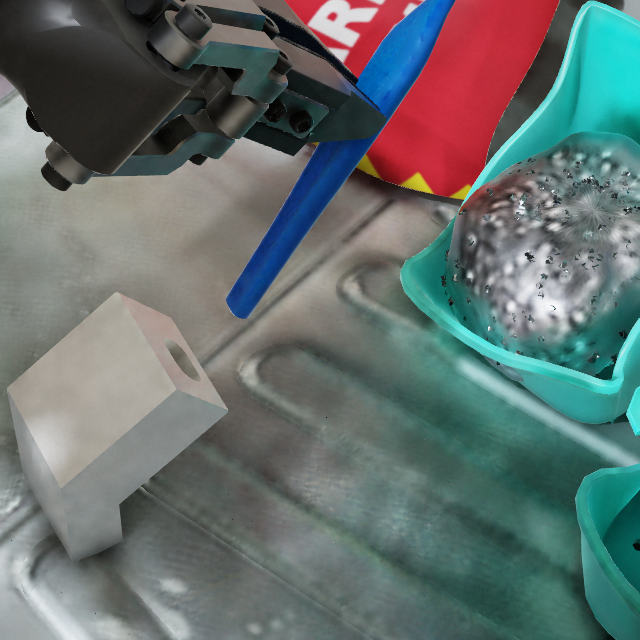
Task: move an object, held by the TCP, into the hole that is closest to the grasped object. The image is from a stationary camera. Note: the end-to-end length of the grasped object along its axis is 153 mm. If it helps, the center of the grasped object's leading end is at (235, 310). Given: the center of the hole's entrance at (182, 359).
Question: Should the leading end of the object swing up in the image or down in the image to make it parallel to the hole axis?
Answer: Up
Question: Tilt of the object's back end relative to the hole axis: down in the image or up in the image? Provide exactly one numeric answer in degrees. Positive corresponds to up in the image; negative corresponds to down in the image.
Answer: 13
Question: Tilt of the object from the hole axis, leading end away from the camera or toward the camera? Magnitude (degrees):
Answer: 24 degrees away
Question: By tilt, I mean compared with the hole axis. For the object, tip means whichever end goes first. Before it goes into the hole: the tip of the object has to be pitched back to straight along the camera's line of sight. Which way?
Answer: Toward the lens
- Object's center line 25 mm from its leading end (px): (275, 248)
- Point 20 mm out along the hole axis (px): (234, 314)
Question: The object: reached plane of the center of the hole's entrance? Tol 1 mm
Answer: No
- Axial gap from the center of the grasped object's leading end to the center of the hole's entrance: 21.0 mm
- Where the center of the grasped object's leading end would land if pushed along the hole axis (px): (180, 358)
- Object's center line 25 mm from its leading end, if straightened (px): (302, 253)
